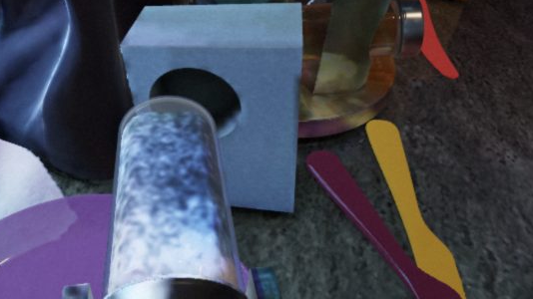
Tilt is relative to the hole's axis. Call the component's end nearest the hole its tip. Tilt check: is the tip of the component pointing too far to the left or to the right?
left
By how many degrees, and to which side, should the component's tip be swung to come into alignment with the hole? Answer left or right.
15.0 degrees, right
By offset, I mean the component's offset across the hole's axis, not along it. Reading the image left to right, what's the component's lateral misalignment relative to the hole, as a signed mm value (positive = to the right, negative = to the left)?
-8.6 mm
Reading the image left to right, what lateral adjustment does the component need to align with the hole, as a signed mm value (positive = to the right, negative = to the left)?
+8.6 mm
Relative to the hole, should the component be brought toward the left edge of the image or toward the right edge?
It should be brought toward the right edge.
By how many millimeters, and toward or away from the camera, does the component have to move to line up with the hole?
9.8 mm away from the camera.
